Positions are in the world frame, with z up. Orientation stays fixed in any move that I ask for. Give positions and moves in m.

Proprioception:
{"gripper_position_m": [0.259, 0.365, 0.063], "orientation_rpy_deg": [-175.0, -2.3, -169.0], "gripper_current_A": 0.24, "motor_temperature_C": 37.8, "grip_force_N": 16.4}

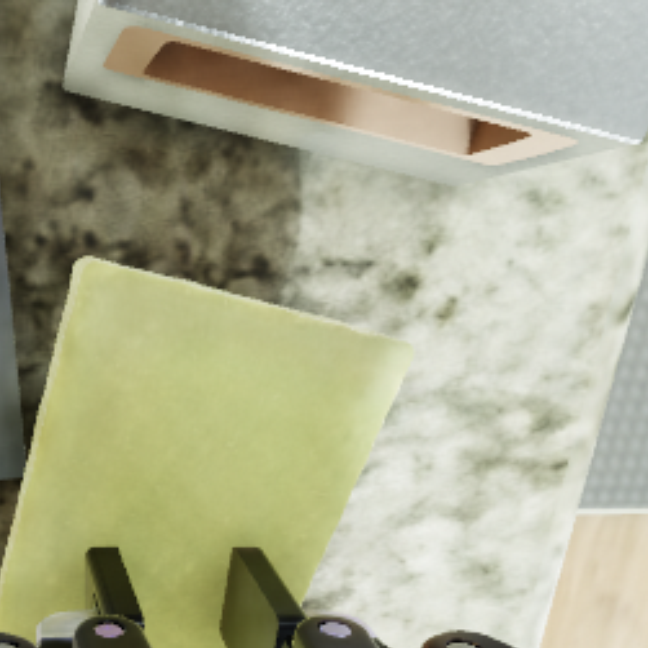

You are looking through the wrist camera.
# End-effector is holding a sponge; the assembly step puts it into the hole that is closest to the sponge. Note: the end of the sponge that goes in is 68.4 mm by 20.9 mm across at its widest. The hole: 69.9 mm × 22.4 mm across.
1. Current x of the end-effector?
0.259 m
